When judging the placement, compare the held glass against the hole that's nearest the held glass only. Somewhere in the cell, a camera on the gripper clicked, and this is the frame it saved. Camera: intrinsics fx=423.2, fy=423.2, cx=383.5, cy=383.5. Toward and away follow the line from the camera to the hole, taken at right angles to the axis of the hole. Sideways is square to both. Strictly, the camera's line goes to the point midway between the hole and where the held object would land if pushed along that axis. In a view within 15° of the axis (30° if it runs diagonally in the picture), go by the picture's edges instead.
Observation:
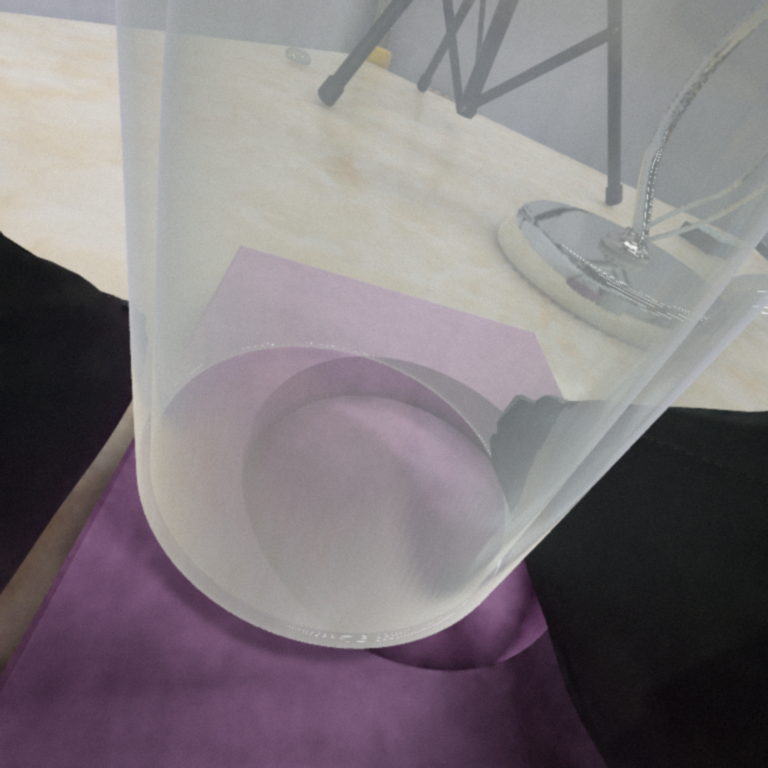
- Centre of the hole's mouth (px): (419, 471)
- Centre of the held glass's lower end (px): (345, 449)
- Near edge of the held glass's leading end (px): (229, 614)
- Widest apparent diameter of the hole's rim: 361 px
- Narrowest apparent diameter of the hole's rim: 277 px
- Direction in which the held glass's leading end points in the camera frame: [-0.31, 0.76, 0.57]
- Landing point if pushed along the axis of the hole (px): (340, 461)
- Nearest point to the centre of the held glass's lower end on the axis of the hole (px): (426, 459)
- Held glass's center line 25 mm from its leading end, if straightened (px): (389, 350)
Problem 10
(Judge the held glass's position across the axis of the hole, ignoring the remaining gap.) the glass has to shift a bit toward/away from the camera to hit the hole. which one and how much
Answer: away, 7.9 mm
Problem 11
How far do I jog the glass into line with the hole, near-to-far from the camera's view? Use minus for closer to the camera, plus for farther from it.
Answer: +7.9 mm
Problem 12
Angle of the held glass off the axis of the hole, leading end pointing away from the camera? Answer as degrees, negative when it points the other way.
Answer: -5
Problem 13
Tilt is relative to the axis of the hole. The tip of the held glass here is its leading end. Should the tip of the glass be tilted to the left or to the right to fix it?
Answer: The tip should be tilted to the left.
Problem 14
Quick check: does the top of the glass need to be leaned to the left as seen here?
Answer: No.
